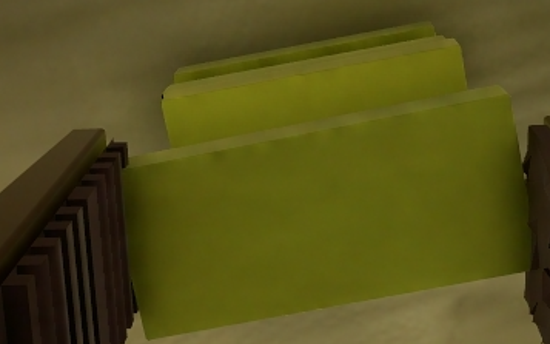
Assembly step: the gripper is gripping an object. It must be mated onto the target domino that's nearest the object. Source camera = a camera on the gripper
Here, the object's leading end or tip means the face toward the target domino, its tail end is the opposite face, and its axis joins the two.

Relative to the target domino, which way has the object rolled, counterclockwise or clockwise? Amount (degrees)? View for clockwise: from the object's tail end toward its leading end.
counterclockwise, 0.8 degrees

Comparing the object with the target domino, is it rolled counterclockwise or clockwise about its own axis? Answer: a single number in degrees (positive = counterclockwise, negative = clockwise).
0.8
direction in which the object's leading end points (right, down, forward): [0.05, -0.18, 0.98]

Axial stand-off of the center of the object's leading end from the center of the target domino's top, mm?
Can't tell exactly when looking along the axis: probably 22 to 39 mm. A look from the side would settle it.
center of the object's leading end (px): (322,204)
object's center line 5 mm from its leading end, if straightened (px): (323,217)
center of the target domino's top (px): (321,138)
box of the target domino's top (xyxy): [158, 42, 483, 228]
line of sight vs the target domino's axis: 14.0 degrees

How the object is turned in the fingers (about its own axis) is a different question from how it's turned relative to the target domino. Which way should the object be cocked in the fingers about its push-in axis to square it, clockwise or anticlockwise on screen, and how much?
clockwise, 9.6°

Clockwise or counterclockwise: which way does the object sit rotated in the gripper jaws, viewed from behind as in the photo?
Counterclockwise

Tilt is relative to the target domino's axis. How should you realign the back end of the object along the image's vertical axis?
Tilt it down

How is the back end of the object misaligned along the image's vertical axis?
Tilted up
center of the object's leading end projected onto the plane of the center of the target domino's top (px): (322,135)
